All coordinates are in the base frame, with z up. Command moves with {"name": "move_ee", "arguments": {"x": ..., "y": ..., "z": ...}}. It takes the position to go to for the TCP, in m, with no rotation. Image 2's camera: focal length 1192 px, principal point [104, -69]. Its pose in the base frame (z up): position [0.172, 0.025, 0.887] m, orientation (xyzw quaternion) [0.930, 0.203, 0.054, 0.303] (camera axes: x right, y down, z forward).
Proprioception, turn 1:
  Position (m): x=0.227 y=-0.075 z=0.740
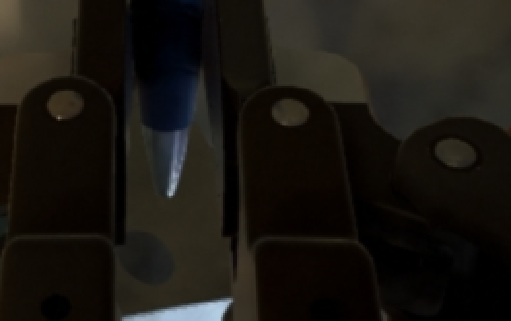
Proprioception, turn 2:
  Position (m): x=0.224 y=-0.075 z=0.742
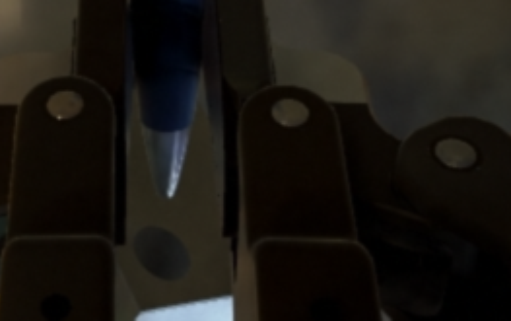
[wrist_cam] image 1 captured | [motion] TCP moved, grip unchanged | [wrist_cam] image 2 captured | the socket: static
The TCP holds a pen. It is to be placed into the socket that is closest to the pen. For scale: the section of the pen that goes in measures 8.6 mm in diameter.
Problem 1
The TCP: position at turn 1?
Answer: x=0.227 y=-0.075 z=0.740

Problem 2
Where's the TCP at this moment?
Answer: x=0.224 y=-0.075 z=0.742

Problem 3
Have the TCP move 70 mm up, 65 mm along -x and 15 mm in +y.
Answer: {"name": "move_ee", "arguments": {"x": 0.159, "y": -0.060, "z": 0.812}}
